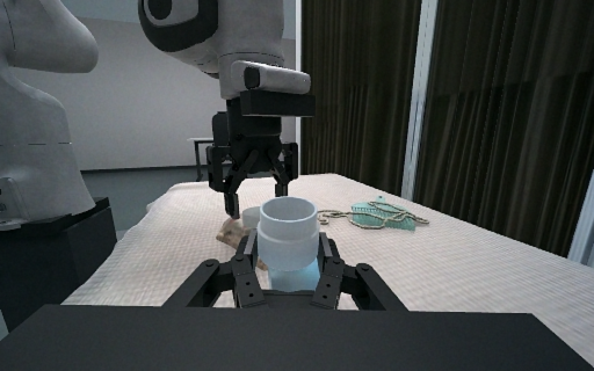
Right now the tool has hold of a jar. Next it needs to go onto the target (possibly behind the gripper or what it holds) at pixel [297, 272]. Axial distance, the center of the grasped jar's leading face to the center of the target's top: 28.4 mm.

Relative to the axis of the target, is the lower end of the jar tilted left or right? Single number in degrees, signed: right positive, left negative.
-2
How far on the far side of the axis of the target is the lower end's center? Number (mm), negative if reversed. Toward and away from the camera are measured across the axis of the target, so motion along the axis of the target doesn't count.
-12.5
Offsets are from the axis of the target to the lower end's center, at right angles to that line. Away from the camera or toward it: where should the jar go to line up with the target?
Away from it
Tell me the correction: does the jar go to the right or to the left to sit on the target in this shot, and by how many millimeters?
To the right, 8.2 millimeters
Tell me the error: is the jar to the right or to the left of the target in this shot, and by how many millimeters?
To the left, 8.2 millimeters
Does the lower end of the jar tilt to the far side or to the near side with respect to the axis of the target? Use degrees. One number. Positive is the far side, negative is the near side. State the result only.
8
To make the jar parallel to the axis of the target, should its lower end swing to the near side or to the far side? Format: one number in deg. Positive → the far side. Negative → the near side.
-8
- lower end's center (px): (288, 251)
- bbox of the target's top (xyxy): [267, 256, 332, 293]
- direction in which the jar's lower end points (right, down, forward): [-0.03, 0.93, 0.36]
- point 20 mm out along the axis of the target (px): (297, 252)
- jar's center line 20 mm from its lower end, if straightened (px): (287, 229)
